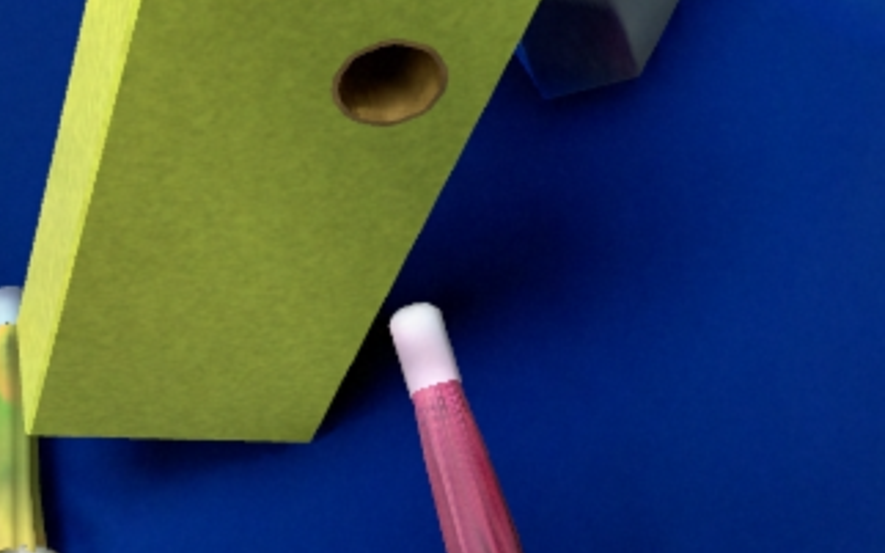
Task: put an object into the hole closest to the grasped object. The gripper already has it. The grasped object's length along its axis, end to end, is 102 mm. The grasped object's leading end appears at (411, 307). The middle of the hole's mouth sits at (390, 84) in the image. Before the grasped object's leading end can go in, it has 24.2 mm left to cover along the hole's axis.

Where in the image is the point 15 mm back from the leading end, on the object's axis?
(456, 456)
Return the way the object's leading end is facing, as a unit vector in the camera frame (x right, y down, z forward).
[-0.29, -0.95, 0.14]
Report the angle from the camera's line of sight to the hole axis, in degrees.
46
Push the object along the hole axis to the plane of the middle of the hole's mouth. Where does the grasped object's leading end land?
(367, 120)
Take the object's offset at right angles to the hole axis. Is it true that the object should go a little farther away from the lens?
No
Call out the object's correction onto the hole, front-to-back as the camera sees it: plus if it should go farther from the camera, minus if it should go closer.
-4.4 mm
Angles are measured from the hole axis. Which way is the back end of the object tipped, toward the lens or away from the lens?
Away from the lens
